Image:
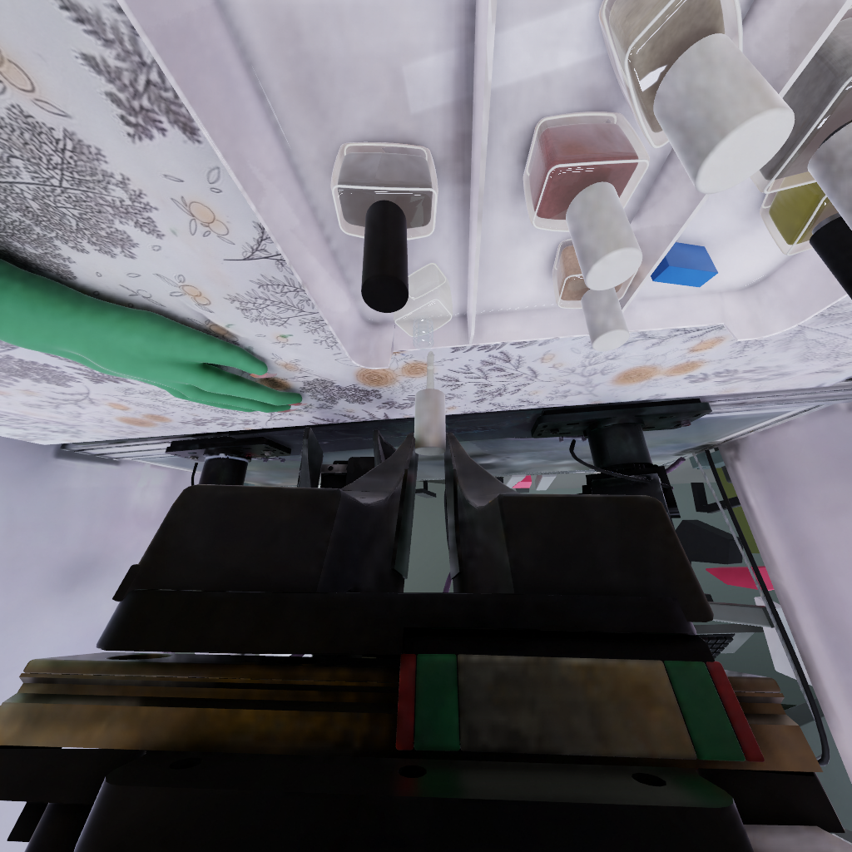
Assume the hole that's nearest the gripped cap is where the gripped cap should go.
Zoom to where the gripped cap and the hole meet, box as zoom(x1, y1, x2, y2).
zoom(390, 310, 490, 410)
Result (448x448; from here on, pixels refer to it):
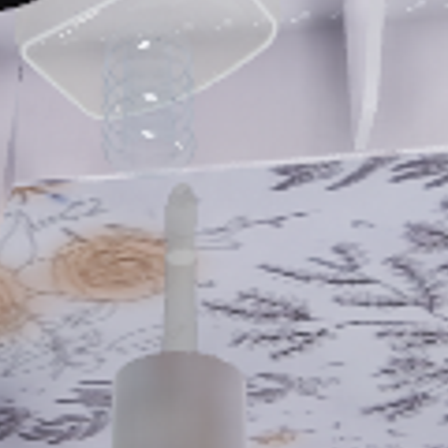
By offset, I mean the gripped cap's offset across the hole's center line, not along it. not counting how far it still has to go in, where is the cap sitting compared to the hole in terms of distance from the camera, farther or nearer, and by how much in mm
farther, 3 mm
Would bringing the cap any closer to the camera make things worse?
No
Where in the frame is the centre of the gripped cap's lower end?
(181, 187)
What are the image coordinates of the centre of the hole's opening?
(149, 154)
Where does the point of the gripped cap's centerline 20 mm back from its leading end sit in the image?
(179, 329)
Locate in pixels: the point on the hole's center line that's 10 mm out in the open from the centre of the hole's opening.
(150, 223)
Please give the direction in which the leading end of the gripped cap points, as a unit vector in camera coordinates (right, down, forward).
[0.01, -0.93, 0.36]
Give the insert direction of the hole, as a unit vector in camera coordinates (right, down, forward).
[-0.01, -0.93, 0.35]
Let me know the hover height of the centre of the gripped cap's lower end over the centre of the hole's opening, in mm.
3
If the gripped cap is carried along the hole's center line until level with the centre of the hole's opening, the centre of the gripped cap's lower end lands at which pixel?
(180, 168)
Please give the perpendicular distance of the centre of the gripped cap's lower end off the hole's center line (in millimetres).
5
